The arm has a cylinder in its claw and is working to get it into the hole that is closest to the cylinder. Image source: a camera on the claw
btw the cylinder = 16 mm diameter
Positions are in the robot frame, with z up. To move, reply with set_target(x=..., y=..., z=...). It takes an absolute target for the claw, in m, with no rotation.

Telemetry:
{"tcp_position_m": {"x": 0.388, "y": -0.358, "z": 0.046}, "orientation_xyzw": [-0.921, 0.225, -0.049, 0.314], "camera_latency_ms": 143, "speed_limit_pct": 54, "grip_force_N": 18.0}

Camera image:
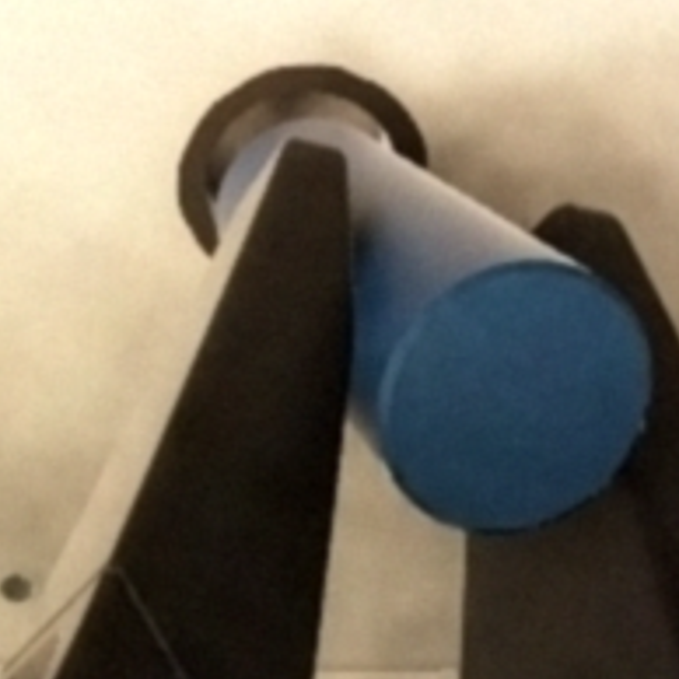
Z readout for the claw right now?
0.046 m
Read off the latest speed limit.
54%
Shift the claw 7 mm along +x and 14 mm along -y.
set_target(x=0.395, y=-0.372, z=0.046)
